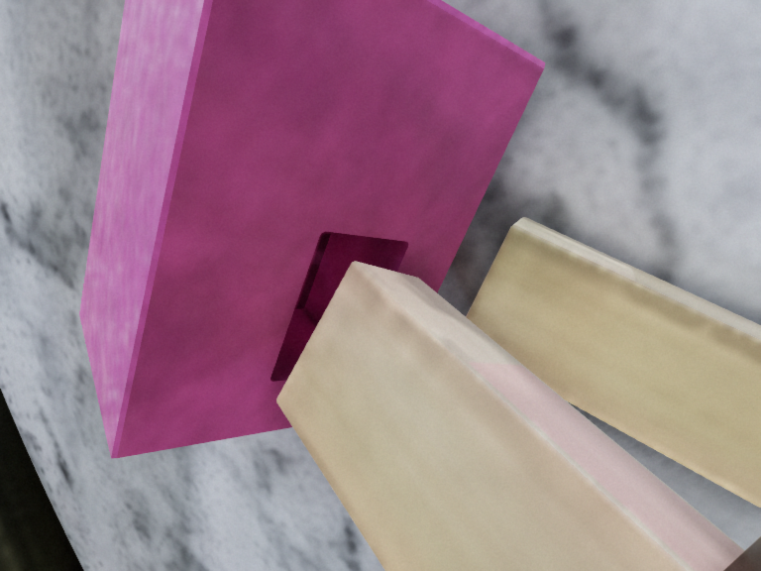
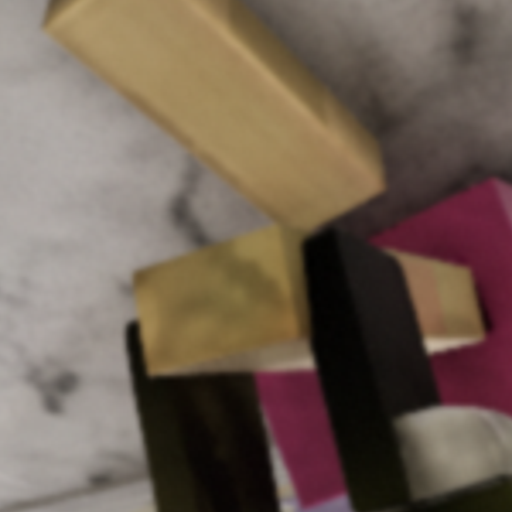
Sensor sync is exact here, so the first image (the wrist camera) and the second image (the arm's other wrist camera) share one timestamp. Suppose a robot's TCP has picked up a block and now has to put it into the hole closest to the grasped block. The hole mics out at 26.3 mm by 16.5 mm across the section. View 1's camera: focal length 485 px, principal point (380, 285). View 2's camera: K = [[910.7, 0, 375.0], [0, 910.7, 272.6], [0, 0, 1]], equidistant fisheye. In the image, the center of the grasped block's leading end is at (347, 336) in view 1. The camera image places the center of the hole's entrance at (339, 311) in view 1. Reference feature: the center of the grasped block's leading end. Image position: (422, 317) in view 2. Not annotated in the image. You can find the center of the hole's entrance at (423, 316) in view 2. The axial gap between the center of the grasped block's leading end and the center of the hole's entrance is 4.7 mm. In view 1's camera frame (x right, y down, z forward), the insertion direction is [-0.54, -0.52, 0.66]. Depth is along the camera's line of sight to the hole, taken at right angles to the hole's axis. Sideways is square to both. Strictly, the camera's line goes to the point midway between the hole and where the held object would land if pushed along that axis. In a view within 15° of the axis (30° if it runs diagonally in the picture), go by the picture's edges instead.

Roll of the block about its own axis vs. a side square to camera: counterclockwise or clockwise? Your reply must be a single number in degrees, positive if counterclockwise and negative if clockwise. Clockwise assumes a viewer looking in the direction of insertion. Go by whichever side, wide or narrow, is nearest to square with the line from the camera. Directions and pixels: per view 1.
29
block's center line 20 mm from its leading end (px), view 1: (433, 432)
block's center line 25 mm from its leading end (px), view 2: (369, 314)
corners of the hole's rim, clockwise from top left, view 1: (321, 230), (410, 242), (353, 373), (269, 381)
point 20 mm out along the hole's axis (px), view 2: (385, 319)
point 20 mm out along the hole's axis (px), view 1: (414, 398)
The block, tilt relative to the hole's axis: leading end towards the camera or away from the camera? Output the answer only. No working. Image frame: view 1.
towards
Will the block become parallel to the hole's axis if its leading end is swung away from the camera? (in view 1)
yes
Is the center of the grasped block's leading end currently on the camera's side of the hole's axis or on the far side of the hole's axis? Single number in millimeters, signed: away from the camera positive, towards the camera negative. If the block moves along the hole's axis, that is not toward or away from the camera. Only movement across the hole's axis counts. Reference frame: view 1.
0.3
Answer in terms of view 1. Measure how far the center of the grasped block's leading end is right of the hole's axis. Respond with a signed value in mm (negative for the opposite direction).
-1.5
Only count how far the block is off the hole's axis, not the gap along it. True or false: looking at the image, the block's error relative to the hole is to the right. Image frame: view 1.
False
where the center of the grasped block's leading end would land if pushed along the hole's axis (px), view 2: (430, 317)
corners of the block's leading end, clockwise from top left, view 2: (361, 297), (470, 267), (486, 339), (375, 366)
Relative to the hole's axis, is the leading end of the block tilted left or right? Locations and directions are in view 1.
left
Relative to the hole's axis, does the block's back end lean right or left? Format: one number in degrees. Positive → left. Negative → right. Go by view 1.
-2
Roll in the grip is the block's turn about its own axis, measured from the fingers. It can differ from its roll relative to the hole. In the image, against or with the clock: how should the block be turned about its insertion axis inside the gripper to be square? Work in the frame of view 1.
against the clock
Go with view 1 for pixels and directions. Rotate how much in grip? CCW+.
+7°
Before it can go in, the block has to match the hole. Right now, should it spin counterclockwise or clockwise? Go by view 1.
counterclockwise
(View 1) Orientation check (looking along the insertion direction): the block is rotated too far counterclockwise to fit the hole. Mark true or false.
False
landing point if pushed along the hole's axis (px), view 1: (333, 319)
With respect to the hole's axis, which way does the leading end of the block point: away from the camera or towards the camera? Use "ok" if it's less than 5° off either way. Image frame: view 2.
ok
